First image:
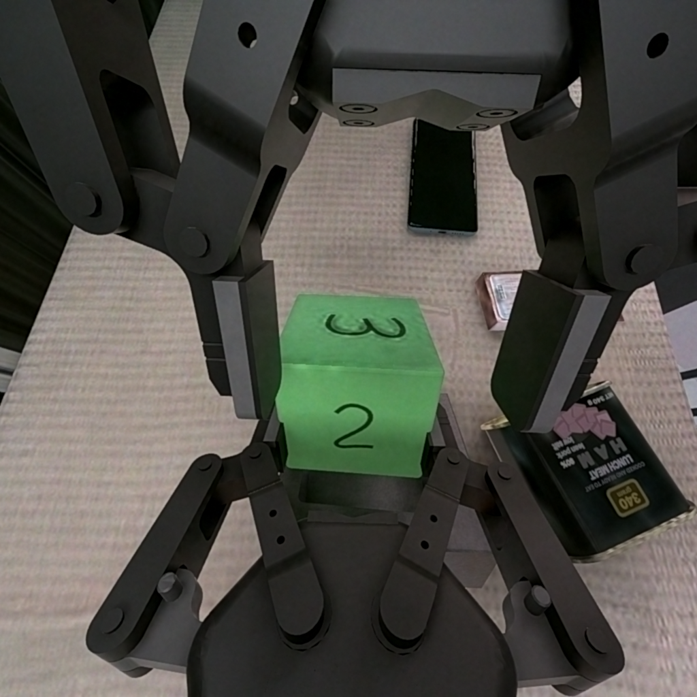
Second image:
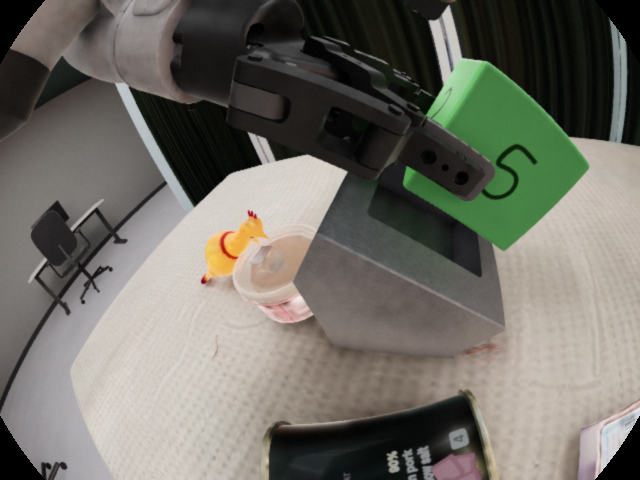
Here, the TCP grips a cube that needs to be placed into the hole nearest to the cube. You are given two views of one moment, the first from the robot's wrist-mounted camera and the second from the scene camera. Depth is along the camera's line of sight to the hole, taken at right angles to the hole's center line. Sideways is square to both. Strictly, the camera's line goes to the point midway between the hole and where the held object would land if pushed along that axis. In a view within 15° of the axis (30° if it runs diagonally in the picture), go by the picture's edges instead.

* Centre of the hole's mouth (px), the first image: (366, 448)
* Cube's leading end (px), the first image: (353, 422)
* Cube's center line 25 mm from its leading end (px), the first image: (354, 391)
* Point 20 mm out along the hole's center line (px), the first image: (367, 426)
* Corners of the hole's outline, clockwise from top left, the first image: (315, 402), (417, 405), (439, 513), (295, 508)
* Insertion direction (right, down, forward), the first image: [0.00, 0.83, 0.55]
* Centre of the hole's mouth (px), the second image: (433, 208)
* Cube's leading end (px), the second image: (455, 188)
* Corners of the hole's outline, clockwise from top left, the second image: (385, 152), (471, 204), (486, 281), (367, 214)
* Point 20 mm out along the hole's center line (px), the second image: (452, 184)
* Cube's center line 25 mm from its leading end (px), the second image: (480, 158)
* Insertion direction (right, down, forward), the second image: [-0.31, 0.60, 0.74]
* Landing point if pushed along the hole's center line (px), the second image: (441, 205)
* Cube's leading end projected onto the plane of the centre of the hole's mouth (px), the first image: (353, 439)

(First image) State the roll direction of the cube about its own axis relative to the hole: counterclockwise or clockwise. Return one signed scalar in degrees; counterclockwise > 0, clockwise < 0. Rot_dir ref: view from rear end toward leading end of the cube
1

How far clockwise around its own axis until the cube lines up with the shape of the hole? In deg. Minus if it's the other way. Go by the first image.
1

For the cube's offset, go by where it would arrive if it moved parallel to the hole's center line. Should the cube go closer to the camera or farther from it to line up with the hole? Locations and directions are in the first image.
Closer

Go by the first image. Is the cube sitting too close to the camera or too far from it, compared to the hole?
Too far

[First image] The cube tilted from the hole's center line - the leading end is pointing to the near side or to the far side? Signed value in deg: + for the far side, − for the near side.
-1

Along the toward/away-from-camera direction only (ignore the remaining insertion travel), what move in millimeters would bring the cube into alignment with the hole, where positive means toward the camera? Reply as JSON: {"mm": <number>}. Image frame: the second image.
{"mm": 10}

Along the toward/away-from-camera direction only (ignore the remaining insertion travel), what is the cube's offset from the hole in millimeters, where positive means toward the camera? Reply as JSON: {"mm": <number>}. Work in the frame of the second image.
{"mm": -10}
